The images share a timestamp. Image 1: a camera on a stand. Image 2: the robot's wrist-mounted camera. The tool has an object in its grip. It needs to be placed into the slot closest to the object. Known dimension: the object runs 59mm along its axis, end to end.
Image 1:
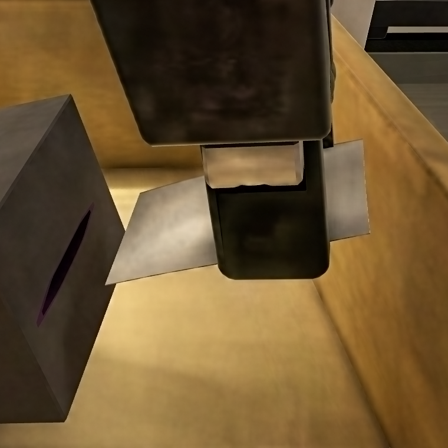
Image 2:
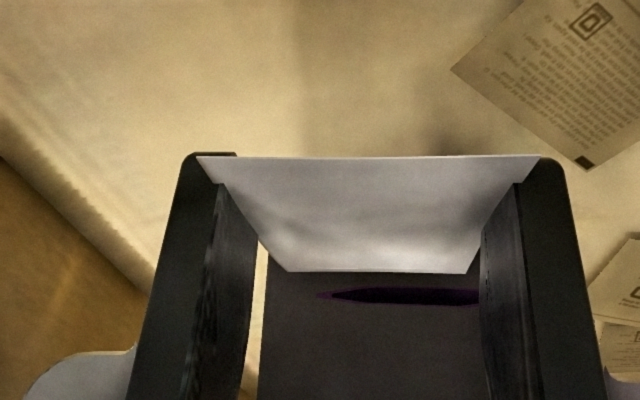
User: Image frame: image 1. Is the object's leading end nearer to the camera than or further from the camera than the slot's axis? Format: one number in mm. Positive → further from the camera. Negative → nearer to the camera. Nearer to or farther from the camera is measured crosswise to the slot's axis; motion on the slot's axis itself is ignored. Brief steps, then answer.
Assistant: Image 1: leading end at [122, 236], slot at [68, 258]
Image 2: leading end at [374, 272], slot at [415, 296]
Let g be the gap along the axis, d the offset away from image 1's camera, and s the offset downward in image 1
s ≈ -3.7 mm
In image 1 it looks 13.6 mm out along the axis: 0.9 g + 0.44 d + 0.01 s = 13.6
In image 2 it looks -9.6 mm across the axis (right is positive): -0.95 d + 0.3 s = -9.6
Solving: g = 10.8 mm, d = 8.9 mm
=> 8.9
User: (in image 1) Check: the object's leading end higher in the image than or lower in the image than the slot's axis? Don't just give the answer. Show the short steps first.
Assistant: Leading end at [122, 236], slot at [68, 258]
Gap along the axis ≈ 10.8 mm
Pushed straight in, it lands at [82, 241]
Its miss has a component of 15.0 px toward the top of the picture
Scale that way ≈ 4.1 px/mm
Offset = 15.0 / 4.1 = 3.7 mm
=> Higher
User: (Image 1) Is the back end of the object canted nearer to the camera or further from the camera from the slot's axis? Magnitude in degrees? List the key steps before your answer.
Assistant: If it were straight, the object would be seen about 68° from end-on
It's seen about 67° from end-on
Its back end leans 68 - 67 = 1° nearer to the camera, so its leading end points further from the camera
=> Nearer, 1°
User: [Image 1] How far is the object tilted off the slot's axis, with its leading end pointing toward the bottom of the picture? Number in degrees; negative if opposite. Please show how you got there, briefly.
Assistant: Leading end at [122, 236]
50 mm back along its center line: [326, 188]
If it were straight, that would be at [331, 210]
The difference has a component of 22.8 px toward the top of the picture
At about 4.57 px/mm, that's 22.8 / 4.57 = 5.0 mm
Its back end leans asin(5.0 / 50) = 6° that way, so its leading end points toward the bottom of the picture
=> 6
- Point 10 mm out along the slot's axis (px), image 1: [106, 253]
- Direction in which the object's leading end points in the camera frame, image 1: [-0.89, 0.25, 0.39]
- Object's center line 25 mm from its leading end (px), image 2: [369, 240]
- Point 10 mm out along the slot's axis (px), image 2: [419, 283]
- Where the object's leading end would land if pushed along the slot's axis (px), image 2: [374, 286]
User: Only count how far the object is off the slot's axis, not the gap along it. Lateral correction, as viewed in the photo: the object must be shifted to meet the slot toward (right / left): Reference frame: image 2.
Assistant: Right
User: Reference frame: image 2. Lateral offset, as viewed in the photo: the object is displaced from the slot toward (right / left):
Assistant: Left
